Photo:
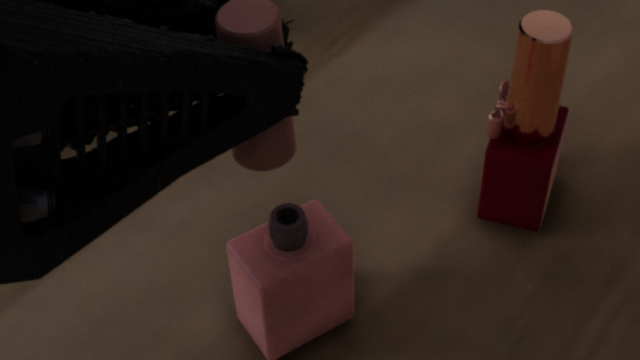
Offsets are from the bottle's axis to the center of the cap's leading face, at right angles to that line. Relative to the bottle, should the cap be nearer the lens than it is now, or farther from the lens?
Nearer
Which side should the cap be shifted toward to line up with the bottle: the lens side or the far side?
the lens side
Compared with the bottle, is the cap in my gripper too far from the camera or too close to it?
It's too far from the camera.
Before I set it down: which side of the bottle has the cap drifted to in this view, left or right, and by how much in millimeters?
Left, 4.8 millimeters
